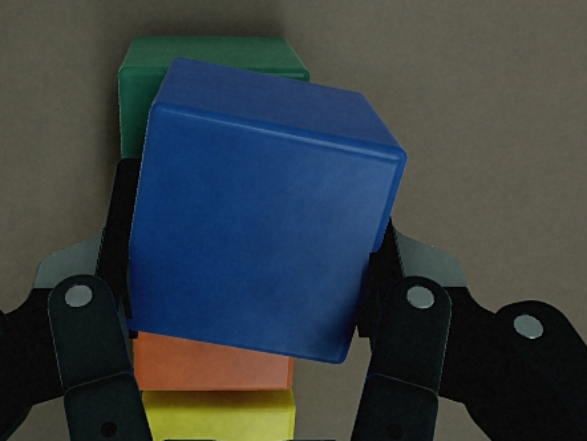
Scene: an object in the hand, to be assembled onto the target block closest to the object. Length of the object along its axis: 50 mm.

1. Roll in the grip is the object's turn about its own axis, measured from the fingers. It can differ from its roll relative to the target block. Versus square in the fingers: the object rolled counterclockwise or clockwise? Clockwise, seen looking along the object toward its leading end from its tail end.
clockwise
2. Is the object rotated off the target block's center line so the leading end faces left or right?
right
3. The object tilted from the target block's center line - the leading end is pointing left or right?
right
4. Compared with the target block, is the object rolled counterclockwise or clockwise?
clockwise
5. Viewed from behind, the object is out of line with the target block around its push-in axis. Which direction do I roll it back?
Counterclockwise
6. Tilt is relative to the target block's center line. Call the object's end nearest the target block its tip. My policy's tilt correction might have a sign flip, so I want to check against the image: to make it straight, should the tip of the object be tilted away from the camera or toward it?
The tip should be tilted toward the camera.
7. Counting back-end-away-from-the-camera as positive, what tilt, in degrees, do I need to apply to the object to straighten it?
2 degrees
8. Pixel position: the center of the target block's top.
(214, 161)
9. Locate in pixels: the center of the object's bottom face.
(250, 165)
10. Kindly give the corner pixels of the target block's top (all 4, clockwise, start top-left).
(117, 69), (311, 70), (300, 242), (125, 244)
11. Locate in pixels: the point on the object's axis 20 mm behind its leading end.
(252, 192)
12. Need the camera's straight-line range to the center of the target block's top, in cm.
18.7 cm
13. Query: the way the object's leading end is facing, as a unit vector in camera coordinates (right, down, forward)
[0.00, -0.38, 0.92]
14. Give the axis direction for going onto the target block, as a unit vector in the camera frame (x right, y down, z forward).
[-0.06, -0.40, 0.91]
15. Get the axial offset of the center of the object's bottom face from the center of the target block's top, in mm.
4.0
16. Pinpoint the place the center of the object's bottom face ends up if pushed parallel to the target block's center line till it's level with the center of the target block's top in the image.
(249, 160)
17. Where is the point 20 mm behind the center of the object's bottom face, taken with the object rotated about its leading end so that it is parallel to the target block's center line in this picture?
(257, 194)
